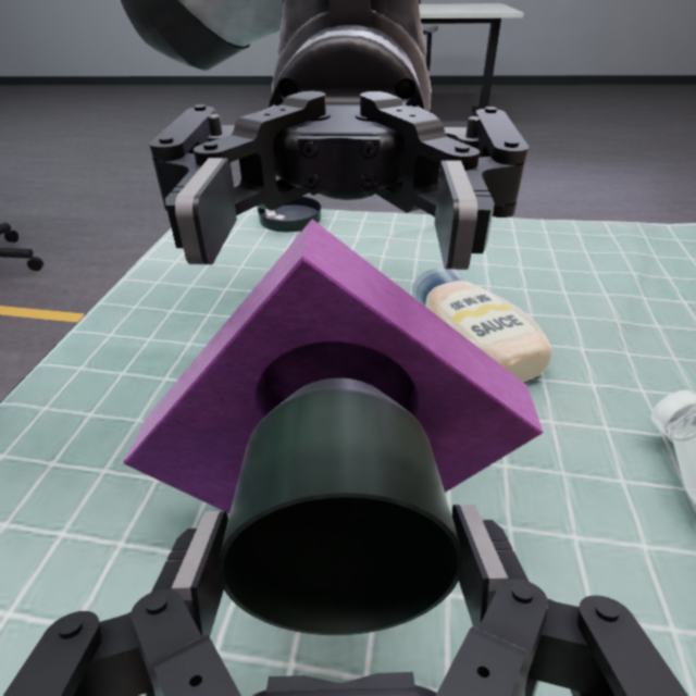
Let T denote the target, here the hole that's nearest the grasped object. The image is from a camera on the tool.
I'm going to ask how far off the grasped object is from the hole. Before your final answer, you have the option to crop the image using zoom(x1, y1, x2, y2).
zoom(140, 200, 540, 600)
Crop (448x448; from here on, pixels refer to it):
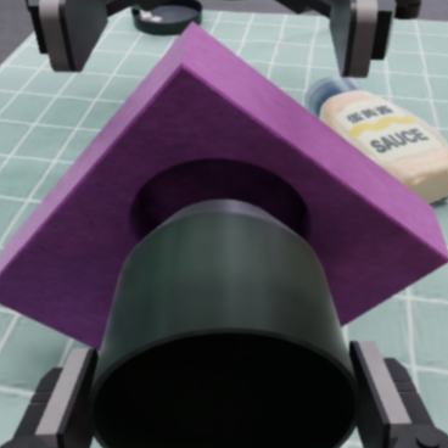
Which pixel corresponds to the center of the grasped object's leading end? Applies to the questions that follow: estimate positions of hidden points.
(221, 250)
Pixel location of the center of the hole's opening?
(219, 230)
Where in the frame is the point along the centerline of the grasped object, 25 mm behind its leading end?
(222, 300)
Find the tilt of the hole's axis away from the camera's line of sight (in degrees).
45
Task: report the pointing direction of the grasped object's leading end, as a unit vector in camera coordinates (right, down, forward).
[-0.03, -0.56, 0.83]
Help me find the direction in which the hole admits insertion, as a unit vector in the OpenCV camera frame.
[0.05, -0.62, 0.79]
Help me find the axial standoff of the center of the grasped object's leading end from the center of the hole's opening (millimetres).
3.1
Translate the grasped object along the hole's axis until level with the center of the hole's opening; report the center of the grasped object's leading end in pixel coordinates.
(221, 244)
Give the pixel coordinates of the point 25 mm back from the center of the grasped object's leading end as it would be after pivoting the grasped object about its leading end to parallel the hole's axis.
(216, 303)
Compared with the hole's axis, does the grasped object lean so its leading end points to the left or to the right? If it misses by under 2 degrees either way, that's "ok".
left
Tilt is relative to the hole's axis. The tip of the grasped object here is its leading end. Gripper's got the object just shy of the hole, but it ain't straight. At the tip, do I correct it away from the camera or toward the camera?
Toward
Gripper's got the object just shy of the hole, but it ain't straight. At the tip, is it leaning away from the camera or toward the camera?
Away
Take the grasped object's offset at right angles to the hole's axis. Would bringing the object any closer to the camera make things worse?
No
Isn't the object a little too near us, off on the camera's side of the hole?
No
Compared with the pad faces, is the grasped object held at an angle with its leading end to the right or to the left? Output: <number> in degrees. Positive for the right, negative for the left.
0
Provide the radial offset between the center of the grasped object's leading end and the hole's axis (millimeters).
7.1
